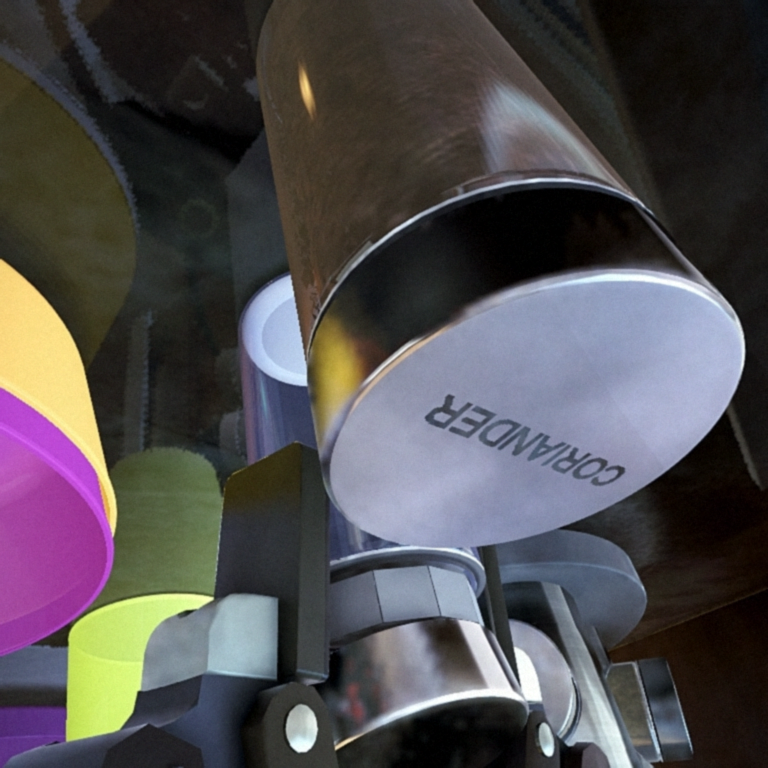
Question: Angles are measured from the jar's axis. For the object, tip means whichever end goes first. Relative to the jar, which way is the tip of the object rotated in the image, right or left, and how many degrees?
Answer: Left, 8 degrees
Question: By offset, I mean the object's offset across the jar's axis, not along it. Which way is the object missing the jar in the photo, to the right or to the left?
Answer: It's missing it to the left.
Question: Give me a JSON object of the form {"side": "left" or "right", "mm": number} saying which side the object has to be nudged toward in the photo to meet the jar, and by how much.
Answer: {"side": "right", "mm": 2}
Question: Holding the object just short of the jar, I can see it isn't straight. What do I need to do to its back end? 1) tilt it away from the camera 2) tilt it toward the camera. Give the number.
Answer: 1
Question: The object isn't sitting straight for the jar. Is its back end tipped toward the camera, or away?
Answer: Toward
